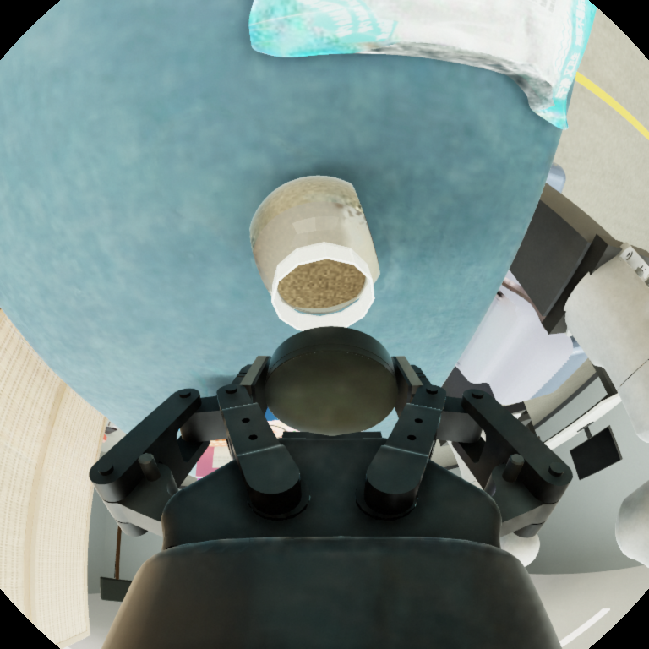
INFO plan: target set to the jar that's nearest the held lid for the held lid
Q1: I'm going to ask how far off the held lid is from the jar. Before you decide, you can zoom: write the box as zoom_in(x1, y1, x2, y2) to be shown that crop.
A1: zoom_in(190, 200, 420, 430)
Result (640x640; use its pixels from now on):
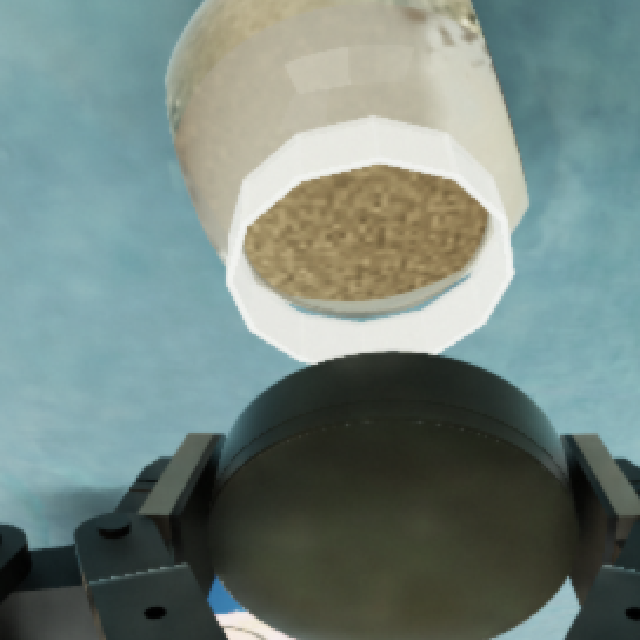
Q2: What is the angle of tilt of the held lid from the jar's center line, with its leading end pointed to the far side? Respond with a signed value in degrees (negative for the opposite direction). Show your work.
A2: If it were straight, the held lid would be seen about 59° from end-on
It's seen about 46° from end-on
Its back end leans 59 - 46 = 13° to the near side, so its leading end points to the far side
=> 13
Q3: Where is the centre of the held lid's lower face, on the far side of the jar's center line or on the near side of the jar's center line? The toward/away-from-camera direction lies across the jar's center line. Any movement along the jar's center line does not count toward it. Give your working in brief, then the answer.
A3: Leading end at (392, 490), jar at (372, 277)
Gap along the axis ≈ 38.7 mm
Pushed straight on, it lands at (374, 337)
Its miss has a component of 59.6 px to the far side
Scale that way ≈ 3.33 px/mm
Offset = 59.6 / 3.33 = 17.9 mm
=> far side
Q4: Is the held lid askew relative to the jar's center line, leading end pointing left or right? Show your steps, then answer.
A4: Leading end at (392, 490)
10 mm back along its center line: (392, 530)
If it were straight, that would be at (398, 536)
The difference has a component of 4.7 px left
At about 5.59 px/mm, that's 4.7 / 5.59 = 0.8 mm
Its back end leans asin(0.8 / 10) = 5° that way, so its leading end points right
=> right
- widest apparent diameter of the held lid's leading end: 346 px
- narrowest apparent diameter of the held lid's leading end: 242 px
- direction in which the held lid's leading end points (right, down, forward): [0.02, -0.58, 0.81]
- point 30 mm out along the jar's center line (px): (387, 395)
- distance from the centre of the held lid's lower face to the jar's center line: 17.9 mm
